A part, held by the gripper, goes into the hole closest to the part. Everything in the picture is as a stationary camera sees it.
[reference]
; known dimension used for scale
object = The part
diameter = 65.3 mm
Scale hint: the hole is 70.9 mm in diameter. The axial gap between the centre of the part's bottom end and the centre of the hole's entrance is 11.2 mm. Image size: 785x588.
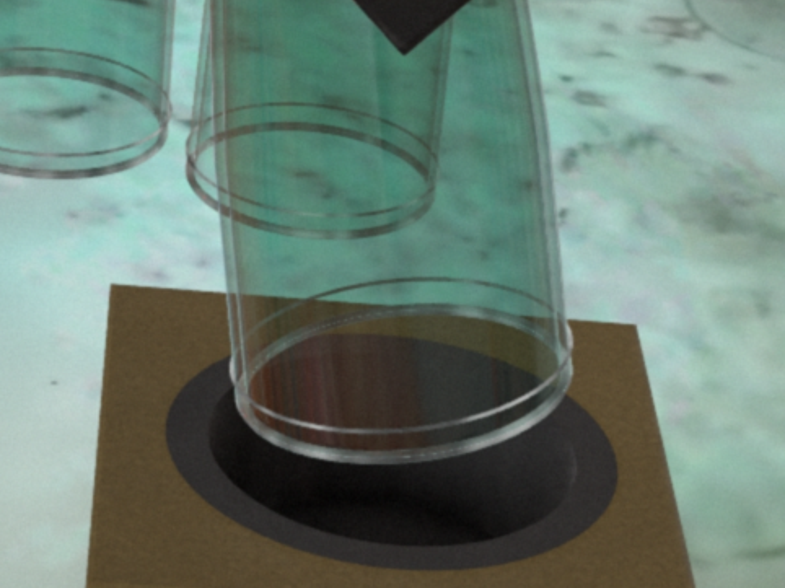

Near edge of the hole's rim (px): [379, 543]
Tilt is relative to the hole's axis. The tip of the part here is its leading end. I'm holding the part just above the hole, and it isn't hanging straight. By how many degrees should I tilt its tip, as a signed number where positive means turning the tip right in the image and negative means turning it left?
-11°
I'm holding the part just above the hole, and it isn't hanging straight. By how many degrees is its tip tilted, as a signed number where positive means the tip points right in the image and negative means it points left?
11°
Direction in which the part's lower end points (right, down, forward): [0.08, 0.90, 0.42]
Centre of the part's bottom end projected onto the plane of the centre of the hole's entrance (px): [397, 434]
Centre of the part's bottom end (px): [404, 384]
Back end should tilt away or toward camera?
toward
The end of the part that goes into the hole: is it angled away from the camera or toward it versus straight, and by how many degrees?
Toward the camera, 2°
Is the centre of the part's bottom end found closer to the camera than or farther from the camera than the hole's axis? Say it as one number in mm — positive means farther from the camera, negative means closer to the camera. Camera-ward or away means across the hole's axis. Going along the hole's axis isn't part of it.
3.9
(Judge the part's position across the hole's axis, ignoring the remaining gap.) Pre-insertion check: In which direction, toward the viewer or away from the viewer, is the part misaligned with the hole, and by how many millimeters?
Away from the viewer, 3.9 mm
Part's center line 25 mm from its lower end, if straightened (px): [419, 269]
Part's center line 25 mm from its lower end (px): [393, 265]
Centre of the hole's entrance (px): [392, 444]
